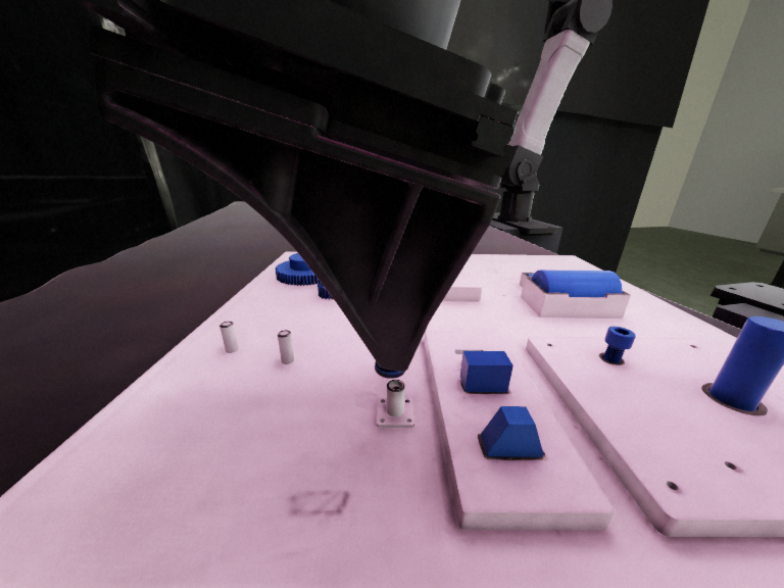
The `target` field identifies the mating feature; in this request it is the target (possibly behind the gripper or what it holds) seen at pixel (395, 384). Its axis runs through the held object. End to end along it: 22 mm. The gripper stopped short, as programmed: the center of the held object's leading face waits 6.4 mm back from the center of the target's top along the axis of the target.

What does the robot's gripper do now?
Move the held object 2.8 mm right and 3.0 mm closer to the camera. Then slide it straight on.
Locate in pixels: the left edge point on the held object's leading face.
(374, 368)
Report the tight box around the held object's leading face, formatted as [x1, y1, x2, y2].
[374, 360, 405, 379]
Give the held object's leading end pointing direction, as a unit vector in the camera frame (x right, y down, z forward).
[-0.05, 0.92, 0.38]
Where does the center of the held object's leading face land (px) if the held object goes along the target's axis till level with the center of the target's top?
(390, 380)
